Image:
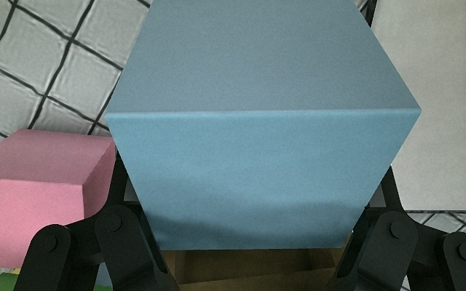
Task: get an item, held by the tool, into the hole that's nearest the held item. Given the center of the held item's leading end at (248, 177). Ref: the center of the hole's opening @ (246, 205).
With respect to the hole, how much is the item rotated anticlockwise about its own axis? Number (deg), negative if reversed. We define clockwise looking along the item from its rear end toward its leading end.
-6
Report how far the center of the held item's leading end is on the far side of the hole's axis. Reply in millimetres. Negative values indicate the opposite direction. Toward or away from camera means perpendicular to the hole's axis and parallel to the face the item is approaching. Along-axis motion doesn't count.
-3.5
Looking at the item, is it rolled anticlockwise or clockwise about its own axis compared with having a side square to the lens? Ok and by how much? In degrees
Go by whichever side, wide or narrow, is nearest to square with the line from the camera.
3 degrees anticlockwise
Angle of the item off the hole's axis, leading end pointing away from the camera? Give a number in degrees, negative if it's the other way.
-1
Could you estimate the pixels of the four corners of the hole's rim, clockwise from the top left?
(178, 157), (298, 147), (336, 268), (174, 284)
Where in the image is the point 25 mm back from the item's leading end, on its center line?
(249, 140)
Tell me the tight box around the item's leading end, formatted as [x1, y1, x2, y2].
[160, 124, 342, 251]
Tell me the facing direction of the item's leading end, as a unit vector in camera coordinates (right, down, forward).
[0.02, 0.68, 0.73]
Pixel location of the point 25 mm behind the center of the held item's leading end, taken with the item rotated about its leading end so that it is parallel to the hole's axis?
(249, 141)
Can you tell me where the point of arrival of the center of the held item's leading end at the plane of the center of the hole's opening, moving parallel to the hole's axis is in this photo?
(246, 210)
